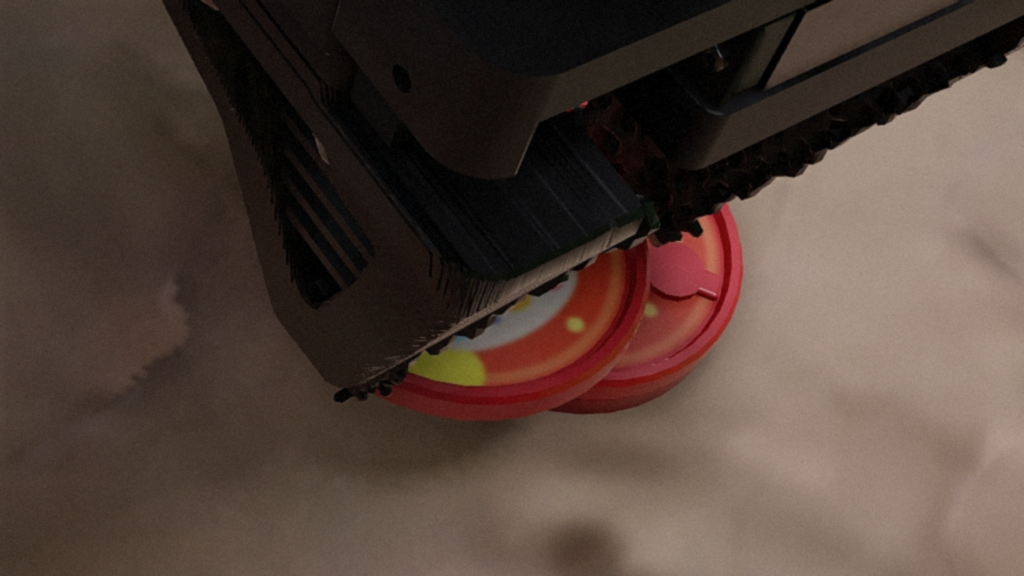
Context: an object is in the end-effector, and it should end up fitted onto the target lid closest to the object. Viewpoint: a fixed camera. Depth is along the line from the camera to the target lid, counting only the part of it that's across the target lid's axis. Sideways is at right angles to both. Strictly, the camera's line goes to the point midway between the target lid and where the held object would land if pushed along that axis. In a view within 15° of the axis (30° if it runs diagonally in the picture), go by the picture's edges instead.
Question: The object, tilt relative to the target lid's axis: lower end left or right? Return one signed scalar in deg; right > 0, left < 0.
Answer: 4
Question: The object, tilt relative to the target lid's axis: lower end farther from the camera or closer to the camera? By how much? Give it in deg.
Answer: Closer, 3°
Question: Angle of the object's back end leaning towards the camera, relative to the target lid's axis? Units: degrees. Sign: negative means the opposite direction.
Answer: -3
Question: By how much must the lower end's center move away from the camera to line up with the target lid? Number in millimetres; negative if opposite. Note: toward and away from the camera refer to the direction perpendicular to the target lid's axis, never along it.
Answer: 22.8
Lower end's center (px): (460, 259)
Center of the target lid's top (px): (581, 231)
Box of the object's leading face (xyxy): [271, 114, 643, 420]
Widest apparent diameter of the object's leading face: 378 px
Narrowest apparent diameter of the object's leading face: 296 px
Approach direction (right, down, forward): [-0.25, 0.51, 0.82]
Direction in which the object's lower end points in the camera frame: [-0.20, 0.58, 0.79]
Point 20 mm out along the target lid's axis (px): (622, 153)
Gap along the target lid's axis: 13.4 mm
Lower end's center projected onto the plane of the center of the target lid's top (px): (438, 310)
